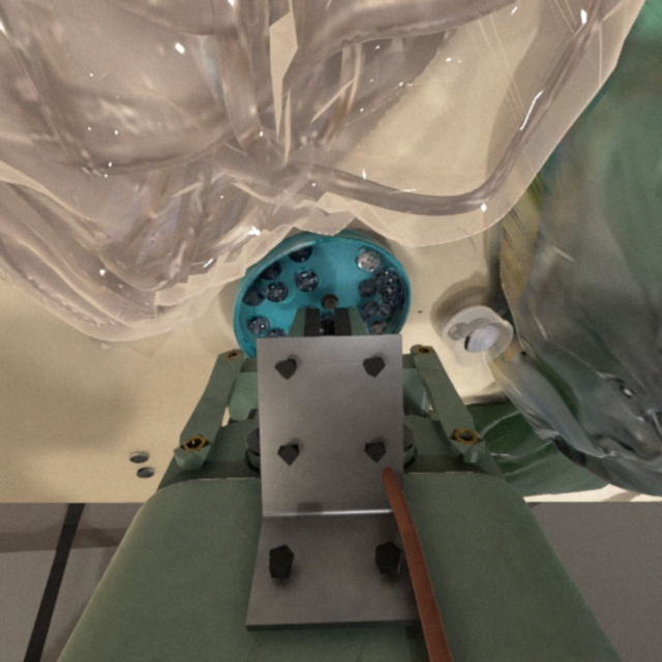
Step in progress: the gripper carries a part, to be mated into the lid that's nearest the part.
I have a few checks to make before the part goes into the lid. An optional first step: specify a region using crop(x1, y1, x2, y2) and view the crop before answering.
crop(190, 140, 530, 480)
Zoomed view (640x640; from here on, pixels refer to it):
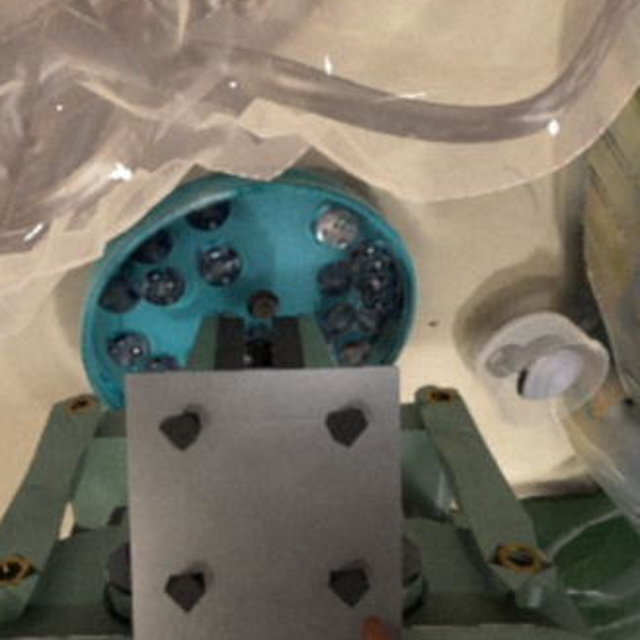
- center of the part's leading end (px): (258, 355)
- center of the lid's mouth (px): (257, 342)
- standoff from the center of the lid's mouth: 6 mm
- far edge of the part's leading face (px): (264, 373)

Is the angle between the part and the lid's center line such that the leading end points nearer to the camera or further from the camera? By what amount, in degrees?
further, 13°

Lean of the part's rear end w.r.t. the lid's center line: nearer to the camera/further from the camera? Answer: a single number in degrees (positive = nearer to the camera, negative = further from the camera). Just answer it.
13
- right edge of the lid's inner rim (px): (412, 288)
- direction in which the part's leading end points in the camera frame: [-0.03, -0.54, 0.84]
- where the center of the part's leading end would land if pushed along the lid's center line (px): (254, 343)
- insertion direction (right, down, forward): [-0.23, -0.66, 0.71]
